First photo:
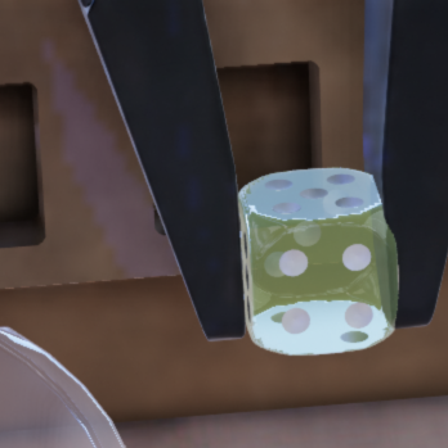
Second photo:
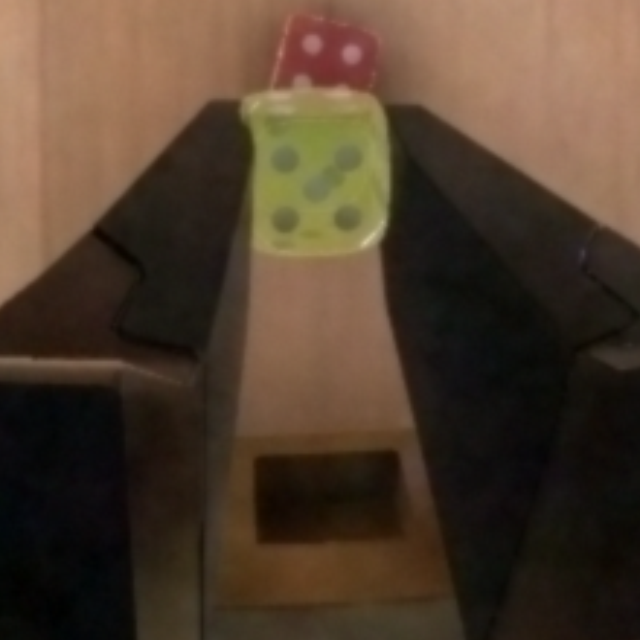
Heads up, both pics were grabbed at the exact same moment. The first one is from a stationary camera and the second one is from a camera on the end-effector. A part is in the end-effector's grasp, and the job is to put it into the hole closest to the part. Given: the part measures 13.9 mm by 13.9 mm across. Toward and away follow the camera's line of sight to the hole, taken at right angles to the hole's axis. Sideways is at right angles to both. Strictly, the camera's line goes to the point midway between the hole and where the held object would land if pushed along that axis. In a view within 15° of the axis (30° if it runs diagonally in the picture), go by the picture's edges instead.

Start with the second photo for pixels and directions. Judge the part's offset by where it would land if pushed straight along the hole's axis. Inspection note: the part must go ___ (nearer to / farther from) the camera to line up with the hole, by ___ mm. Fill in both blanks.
Farther from, 2.5 mm
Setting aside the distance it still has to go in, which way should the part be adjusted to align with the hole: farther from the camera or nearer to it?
Farther
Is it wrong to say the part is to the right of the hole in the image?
Yes
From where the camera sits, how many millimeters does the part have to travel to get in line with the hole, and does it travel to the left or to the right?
2.3 mm, to the right
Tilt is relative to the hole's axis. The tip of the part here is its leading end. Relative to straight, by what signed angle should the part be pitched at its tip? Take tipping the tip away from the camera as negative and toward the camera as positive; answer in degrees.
-3°
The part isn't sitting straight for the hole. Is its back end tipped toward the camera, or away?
Away
